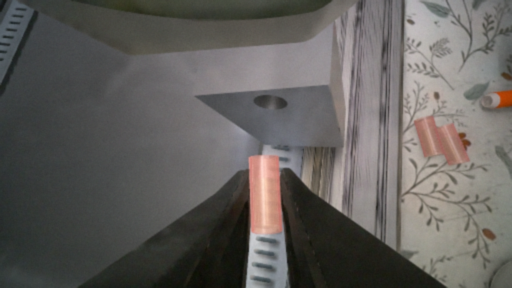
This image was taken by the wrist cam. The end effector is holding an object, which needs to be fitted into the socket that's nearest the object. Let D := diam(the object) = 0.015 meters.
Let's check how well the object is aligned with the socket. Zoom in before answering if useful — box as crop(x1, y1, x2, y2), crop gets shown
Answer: crop(180, 40, 380, 240)
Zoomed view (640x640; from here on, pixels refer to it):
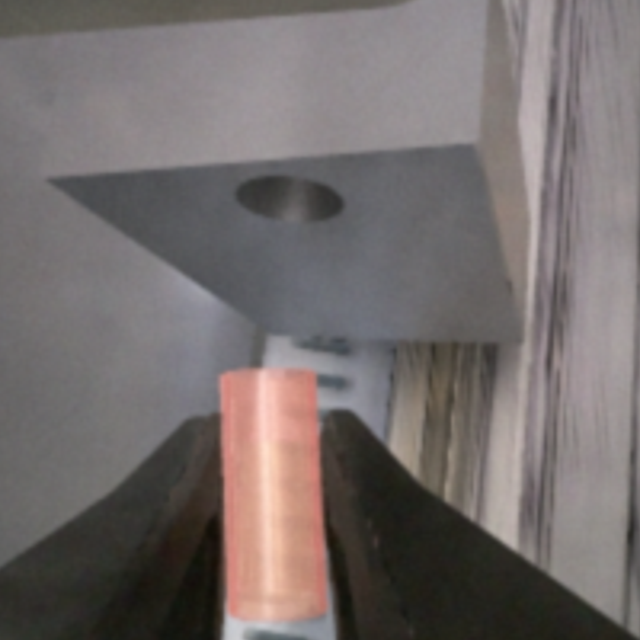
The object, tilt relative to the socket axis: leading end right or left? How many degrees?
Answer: 9.6° left
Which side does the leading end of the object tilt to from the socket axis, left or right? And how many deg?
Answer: 9.6° left
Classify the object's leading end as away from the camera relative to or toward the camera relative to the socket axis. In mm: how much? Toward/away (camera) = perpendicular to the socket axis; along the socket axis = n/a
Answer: 2.2 mm toward
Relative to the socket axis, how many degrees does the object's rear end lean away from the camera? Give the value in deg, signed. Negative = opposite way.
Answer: 3.1
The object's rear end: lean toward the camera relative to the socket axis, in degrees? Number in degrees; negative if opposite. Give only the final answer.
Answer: -3.1
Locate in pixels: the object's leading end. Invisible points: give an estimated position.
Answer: (267,373)
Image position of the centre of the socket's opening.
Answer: (289,200)
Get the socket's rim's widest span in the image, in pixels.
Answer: 110
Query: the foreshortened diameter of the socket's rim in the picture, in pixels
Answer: 45
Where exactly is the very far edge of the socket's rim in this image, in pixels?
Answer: (286,221)
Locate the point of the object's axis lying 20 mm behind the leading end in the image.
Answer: (273,505)
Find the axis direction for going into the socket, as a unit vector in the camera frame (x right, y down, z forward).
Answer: [0.13, -0.97, 0.22]
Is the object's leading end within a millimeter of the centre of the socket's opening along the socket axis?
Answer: no
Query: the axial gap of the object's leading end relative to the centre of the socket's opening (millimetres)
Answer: 30.1
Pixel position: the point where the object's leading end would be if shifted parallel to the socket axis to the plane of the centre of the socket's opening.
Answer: (290,195)
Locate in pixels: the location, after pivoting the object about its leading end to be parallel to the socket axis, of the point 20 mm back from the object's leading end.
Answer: (250,504)
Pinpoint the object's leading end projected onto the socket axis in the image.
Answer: (266,376)
